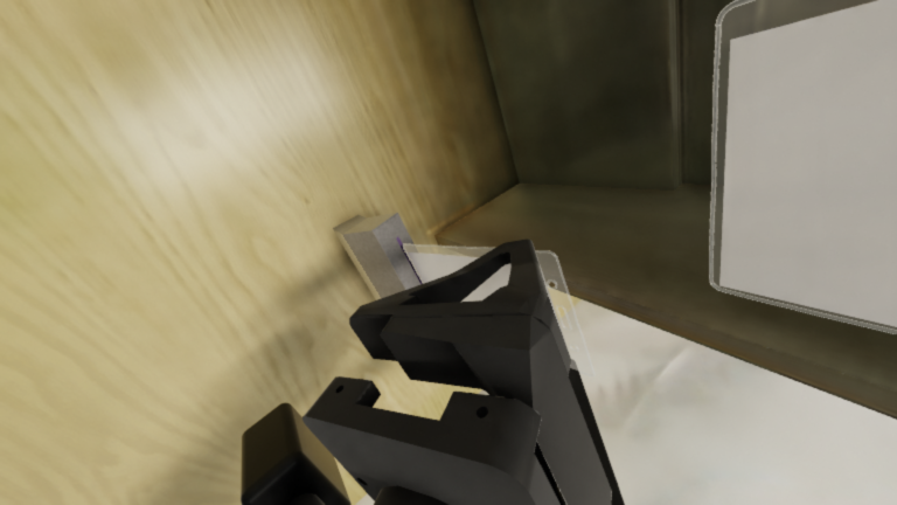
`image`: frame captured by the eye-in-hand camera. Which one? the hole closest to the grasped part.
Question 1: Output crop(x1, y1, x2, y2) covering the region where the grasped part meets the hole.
crop(320, 130, 620, 430)
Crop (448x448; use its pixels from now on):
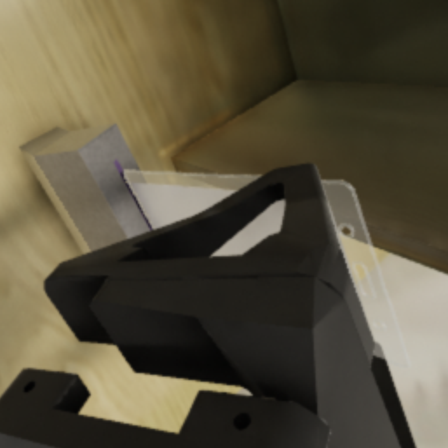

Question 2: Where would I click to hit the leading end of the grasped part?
(155, 234)

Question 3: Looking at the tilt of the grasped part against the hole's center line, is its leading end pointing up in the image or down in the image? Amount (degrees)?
4 degrees up

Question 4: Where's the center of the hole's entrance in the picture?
(155, 235)

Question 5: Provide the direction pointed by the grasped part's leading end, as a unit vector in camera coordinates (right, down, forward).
[-0.63, -0.04, 0.77]

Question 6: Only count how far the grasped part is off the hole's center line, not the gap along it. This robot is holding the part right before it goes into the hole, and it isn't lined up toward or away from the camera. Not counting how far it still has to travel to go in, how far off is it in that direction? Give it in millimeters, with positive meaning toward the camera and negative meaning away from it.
+3 mm

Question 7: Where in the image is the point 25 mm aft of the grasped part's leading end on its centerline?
(187, 241)

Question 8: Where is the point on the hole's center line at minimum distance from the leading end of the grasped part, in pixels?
(160, 235)

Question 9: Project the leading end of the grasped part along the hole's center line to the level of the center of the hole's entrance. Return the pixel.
(150, 234)

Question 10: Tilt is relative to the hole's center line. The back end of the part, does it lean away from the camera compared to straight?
No
